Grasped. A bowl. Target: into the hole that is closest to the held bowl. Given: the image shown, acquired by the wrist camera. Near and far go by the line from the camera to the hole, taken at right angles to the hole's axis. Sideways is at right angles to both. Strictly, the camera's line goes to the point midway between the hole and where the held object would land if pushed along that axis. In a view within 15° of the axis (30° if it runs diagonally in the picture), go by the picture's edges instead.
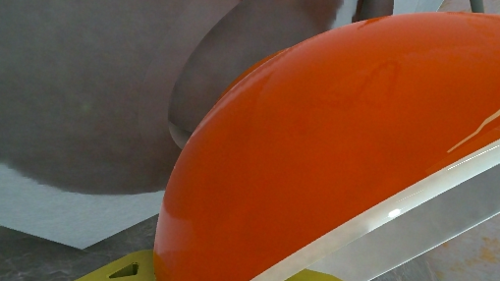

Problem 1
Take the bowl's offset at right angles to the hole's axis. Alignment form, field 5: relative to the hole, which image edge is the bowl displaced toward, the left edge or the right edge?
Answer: Left edge

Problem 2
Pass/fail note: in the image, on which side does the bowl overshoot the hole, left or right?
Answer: Left

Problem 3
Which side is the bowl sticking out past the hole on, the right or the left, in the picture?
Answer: left

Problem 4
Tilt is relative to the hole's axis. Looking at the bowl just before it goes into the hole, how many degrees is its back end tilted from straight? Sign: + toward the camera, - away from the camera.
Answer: +6°
